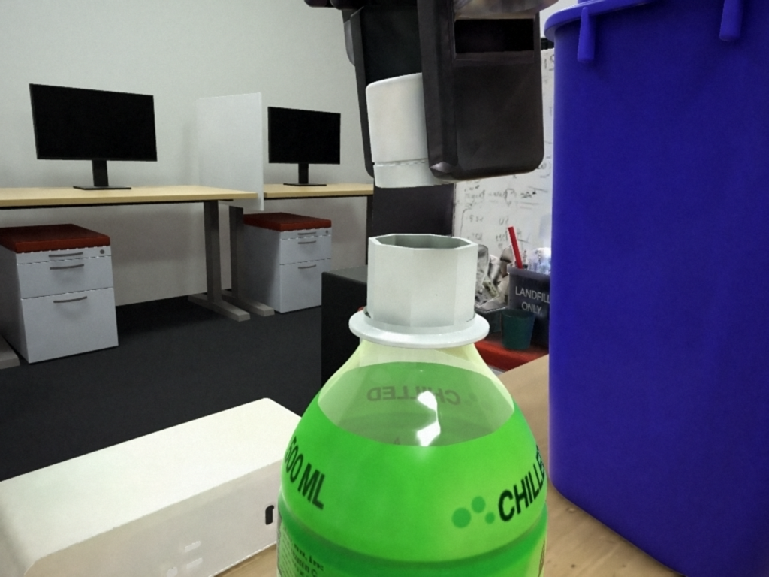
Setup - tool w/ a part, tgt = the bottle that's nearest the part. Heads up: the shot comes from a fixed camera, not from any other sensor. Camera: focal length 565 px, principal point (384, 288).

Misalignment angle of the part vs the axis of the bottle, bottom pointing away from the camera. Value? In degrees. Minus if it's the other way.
2
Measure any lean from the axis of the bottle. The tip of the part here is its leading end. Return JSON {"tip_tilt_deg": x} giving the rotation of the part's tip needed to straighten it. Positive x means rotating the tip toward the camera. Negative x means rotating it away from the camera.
{"tip_tilt_deg": 2}
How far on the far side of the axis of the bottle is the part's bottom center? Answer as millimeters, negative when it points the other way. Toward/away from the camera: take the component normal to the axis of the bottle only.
-0.9
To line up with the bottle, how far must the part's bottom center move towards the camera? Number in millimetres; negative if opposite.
-0.9
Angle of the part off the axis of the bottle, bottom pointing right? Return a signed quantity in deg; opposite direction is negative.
8
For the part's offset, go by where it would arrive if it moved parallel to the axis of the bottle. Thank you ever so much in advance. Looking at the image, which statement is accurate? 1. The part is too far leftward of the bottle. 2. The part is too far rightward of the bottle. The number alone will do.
2
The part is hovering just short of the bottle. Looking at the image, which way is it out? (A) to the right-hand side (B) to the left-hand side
A
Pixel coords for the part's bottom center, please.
(443, 178)
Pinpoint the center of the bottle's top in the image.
(422, 241)
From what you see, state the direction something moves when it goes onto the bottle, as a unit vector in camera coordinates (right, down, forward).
[-0.03, 0.97, 0.23]
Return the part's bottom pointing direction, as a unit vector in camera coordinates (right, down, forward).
[0.11, 0.96, 0.25]
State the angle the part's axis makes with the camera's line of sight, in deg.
86
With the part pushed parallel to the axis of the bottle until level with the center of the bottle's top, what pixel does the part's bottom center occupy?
(440, 242)
